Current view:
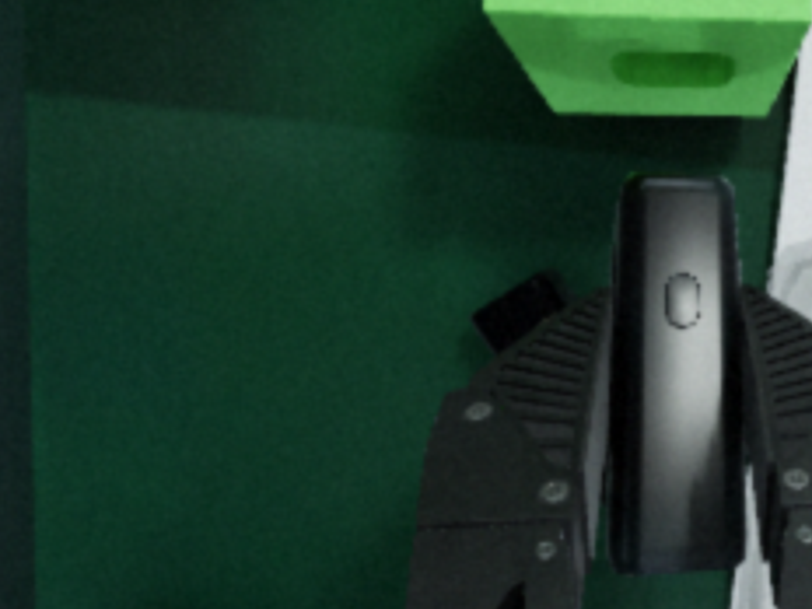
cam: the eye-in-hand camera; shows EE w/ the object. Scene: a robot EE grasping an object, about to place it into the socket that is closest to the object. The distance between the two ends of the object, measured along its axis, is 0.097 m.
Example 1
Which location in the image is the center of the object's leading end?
(673, 189)
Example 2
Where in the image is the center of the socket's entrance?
(674, 71)
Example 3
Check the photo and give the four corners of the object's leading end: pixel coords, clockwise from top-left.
(627, 165), (732, 171), (713, 209), (620, 205)
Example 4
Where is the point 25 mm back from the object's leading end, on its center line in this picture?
(674, 274)
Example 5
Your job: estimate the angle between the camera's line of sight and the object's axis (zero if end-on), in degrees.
66.9
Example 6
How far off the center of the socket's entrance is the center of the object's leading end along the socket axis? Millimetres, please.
34.2 mm
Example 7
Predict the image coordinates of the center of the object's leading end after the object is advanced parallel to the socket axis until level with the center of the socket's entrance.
(674, 71)
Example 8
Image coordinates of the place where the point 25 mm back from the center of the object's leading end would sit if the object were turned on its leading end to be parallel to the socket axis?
(673, 277)
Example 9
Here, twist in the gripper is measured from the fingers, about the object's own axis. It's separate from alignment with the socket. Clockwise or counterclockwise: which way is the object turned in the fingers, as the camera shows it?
clockwise
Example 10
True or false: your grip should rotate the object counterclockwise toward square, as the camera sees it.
True
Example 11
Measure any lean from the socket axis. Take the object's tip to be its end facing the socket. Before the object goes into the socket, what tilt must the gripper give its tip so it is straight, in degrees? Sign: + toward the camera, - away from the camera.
+15.0°
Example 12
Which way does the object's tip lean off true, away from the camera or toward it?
Away
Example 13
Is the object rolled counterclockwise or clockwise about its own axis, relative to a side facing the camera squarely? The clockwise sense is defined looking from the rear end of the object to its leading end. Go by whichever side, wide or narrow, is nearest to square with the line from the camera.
Clockwise
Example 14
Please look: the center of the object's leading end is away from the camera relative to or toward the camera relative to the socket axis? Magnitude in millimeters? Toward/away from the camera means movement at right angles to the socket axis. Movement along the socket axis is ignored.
Unclear from this view: probably between 8.0 mm toward and 6.0 mm away. I'd look again from closer, or from another side.
